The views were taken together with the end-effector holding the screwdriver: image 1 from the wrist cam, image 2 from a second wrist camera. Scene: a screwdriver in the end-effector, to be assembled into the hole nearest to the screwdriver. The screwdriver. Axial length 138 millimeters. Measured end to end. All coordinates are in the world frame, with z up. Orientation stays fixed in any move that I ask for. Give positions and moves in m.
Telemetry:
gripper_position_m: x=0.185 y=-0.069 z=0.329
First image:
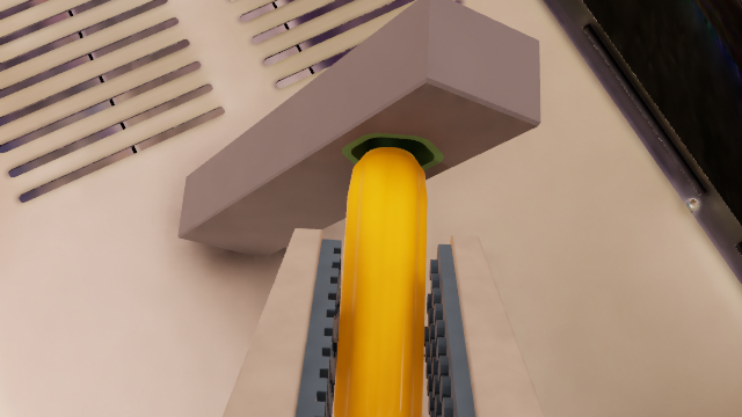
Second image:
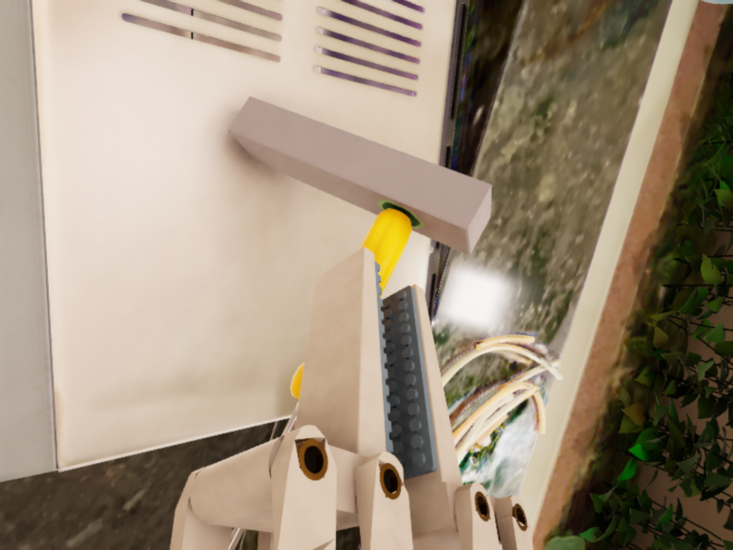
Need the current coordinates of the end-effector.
x=0.185 y=-0.069 z=0.329
